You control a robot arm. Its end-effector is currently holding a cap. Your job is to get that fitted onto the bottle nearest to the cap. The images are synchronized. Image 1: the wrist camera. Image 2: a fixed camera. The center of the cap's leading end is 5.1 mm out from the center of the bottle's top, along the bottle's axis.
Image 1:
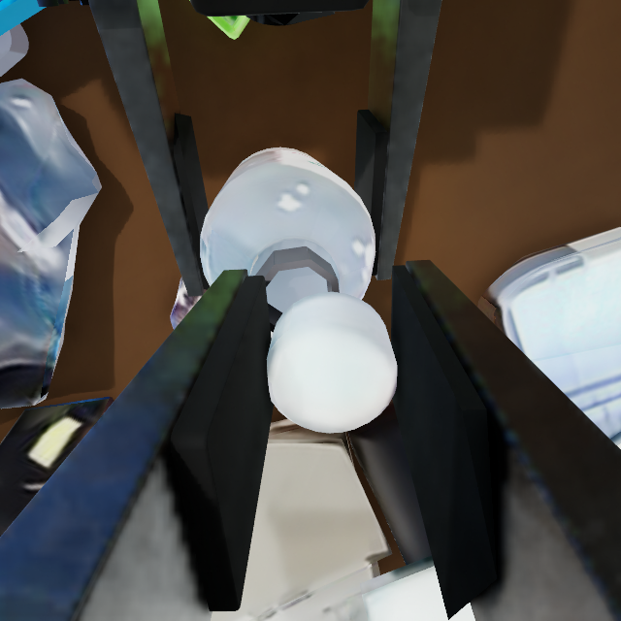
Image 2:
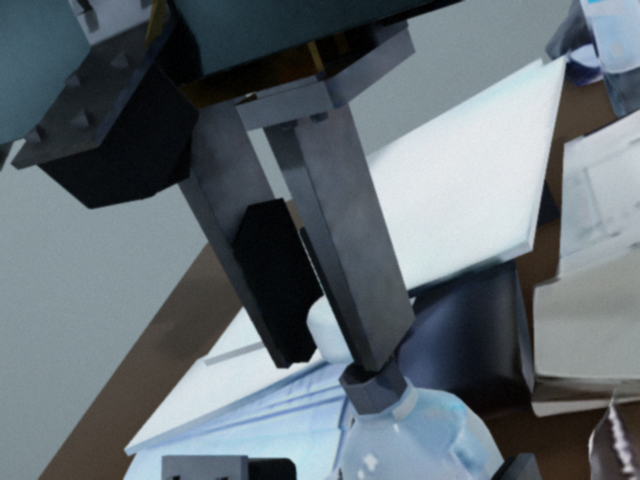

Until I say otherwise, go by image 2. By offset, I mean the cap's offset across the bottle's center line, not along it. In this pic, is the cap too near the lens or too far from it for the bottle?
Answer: Too far
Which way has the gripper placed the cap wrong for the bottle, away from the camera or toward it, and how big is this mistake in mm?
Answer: Away from the camera, 8.9 mm.
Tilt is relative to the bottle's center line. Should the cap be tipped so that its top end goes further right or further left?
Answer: left
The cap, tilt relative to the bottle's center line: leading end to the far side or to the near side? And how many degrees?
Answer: 6° to the far side
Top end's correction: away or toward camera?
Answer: away
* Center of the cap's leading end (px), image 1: [330, 346]
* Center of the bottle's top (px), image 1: [298, 302]
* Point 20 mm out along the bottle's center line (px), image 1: [308, 353]
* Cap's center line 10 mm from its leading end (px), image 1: [330, 374]
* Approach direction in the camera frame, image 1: [-0.10, -0.40, 0.91]
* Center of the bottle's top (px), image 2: [365, 368]
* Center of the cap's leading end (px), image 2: [355, 340]
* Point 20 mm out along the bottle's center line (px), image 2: [333, 309]
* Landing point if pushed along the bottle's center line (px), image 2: [363, 354]
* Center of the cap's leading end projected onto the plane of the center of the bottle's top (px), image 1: [326, 334]
